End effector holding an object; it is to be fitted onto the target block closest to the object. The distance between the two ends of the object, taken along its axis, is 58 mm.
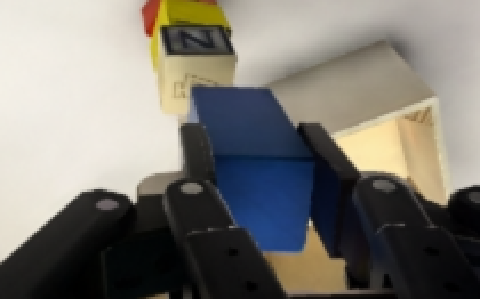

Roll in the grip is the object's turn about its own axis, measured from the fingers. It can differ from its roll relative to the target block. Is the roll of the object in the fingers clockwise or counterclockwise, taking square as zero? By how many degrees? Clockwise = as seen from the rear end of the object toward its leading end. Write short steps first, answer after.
Across its leading end, its midline runs from (187, 122) to (267, 125)
Square in the fingers, that would run from (187, 123) to (267, 123)
So it's rolled about 3° clockwise
Answer: clockwise, 3°
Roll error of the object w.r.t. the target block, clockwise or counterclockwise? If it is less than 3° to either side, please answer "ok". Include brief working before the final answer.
Across its leading end, its midline runs from (187, 122) to (267, 125)
Matched to the target block, that would run from (187, 122) to (267, 124)
So it's rolled about 1° clockwise
Answer: ok
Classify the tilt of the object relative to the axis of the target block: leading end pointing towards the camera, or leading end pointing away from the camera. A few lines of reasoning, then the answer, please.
If it were straight, the object would be seen about 38° from end-on
It's seen about 24° from end-on
Its rear end leans 38 - 24 = 14° towards the camera, so its leading end points away from the camera
Answer: away
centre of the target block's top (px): (199, 86)
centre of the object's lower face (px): (227, 123)
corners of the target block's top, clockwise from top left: (166, 55), (238, 54), (230, 114), (162, 116)
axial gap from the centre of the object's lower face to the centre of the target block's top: 32.7 mm
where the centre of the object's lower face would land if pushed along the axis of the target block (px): (211, 77)
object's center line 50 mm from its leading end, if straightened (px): (262, 224)
